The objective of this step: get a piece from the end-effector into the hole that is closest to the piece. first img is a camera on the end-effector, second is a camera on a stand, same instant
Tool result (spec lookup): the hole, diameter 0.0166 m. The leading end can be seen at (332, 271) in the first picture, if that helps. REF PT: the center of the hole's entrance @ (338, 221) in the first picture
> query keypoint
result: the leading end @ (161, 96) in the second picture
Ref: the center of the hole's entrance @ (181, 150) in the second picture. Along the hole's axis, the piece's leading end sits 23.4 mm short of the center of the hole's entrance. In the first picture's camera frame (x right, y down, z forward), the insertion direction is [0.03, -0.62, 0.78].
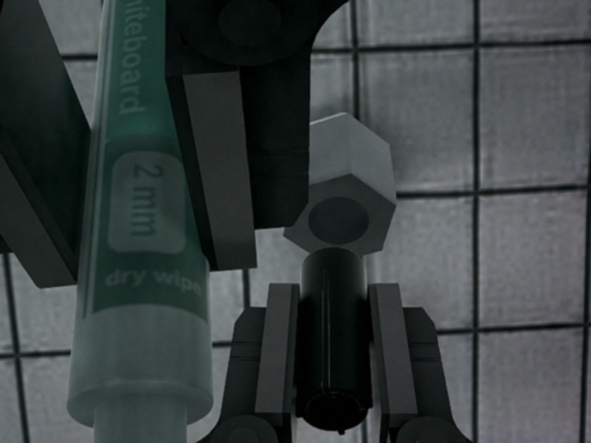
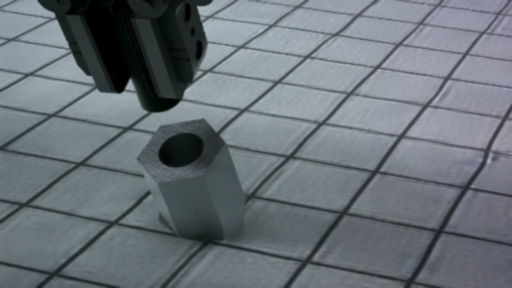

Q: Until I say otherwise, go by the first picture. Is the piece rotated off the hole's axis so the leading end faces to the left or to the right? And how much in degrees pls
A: Right, 0.3°
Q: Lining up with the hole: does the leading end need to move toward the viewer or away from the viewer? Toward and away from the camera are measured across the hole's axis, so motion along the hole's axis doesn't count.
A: Away
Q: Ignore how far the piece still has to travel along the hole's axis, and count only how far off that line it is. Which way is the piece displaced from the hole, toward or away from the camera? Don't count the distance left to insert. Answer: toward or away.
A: toward
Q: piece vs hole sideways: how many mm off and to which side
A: 1.7 mm, left
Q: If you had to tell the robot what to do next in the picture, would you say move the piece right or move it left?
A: I'd say move it right.
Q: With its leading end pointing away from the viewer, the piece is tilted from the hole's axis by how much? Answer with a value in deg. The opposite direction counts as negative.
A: 1.5
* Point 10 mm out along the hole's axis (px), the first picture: (339, 245)
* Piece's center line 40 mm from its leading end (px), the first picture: (333, 404)
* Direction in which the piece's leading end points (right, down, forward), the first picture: [0.04, -0.60, 0.80]
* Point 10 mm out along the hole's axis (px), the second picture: (173, 130)
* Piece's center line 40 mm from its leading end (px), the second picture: (129, 8)
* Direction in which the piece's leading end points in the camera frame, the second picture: [0.21, 0.69, 0.69]
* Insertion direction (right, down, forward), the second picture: [0.22, 0.67, 0.71]
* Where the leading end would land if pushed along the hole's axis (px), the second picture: (179, 142)
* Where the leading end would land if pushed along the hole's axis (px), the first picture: (332, 212)
